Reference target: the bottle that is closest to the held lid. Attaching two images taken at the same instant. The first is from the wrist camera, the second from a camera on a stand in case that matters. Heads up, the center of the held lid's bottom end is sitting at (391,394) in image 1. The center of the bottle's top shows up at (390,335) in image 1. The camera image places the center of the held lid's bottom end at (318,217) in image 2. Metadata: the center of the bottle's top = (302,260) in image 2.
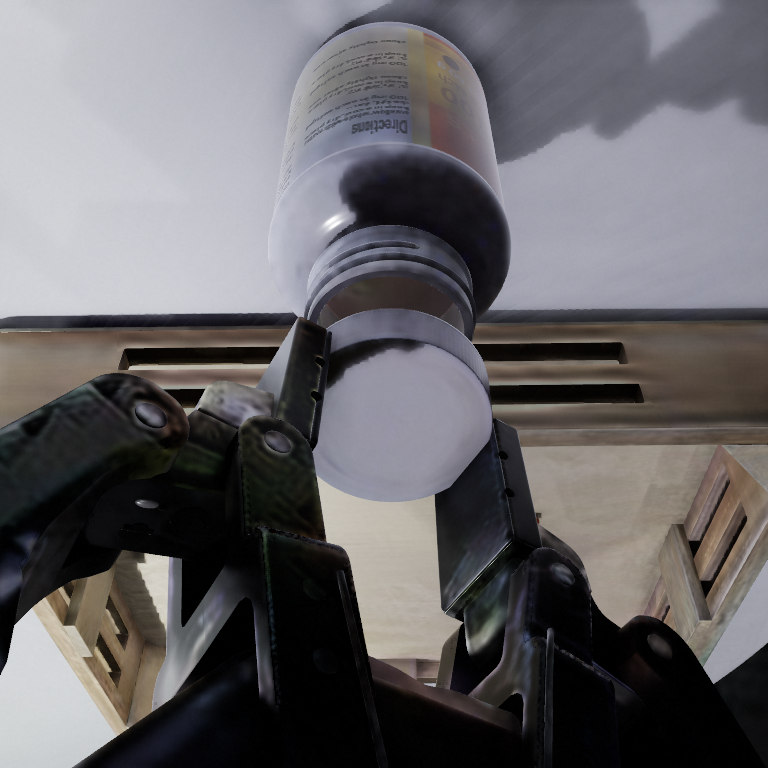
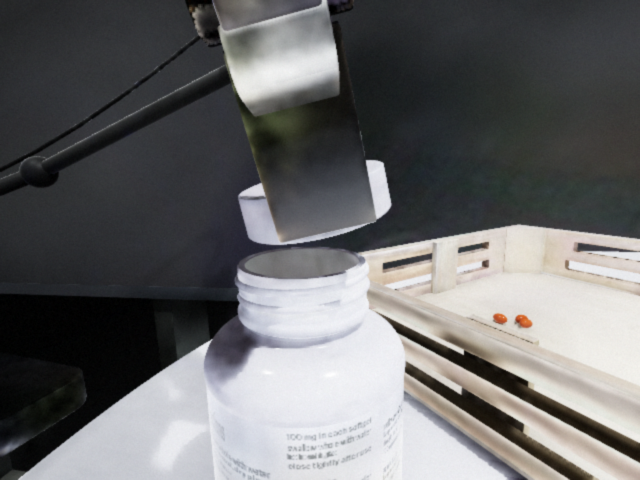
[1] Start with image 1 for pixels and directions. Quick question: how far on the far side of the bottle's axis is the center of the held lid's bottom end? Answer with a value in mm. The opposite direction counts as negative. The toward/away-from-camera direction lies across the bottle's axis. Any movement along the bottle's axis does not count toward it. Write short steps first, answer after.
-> Image 1: leading end at (391,394), bottle at (390,335)
Image 2: leading end at (318,217), bottle at (302,260)
Let g be the gap along the axis, d the offset away from image 1's camera, and s the offset to the right in image 1
s ≈ 0.1 mm
In image 1 it looks 11.9 mm out along the axis: 0.68 g + 0.73 d = 11.9
In image 2 it looks 11.7 mm out along the axis: 0.97 g + 0.12 d + 0.22 s = 11.7
Solving: g = 11.3 mm, d = 5.7 mm
=> 5.7
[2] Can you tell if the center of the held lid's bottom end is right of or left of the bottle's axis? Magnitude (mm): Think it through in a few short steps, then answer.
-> Leading end at (391,394), bottle at (390,335)
Gap along the axis ≈ 11.4 mm
Pushed straight on, it lands at (391,355)
Its miss has a component of 0.6 px right
Scale that way ≈ 4.71 px/mm
Offset = 0.6 / 4.71 = 0.1 mm
=> 0.1 mm right
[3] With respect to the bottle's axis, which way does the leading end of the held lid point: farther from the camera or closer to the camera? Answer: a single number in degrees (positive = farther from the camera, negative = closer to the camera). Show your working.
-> Leading end at (391,394)
10 mm back along its center line: (391,422)
If it were straight, that would be at (391,431)
The difference has a component of 7.6 px closer to the camera
At about 3.35 px/mm, that's 7.6 / 3.35 = 2.3 mm
Its back end leans asin(2.3 / 10) = 13° that way, so its leading end points farther from the camera
=> 13
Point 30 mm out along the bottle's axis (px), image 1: (391,446)
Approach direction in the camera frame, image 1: [0.00, -0.72, 0.69]
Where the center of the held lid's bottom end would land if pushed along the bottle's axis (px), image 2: (319,257)
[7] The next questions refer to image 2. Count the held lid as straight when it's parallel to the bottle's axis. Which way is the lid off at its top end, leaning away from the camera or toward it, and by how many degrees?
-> Toward the camera, 7°
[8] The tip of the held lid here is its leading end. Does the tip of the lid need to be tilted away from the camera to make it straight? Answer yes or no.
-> no
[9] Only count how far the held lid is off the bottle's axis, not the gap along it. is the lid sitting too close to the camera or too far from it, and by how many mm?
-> too far from the camera, 2.9 mm
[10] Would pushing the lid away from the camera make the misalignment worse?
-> Yes
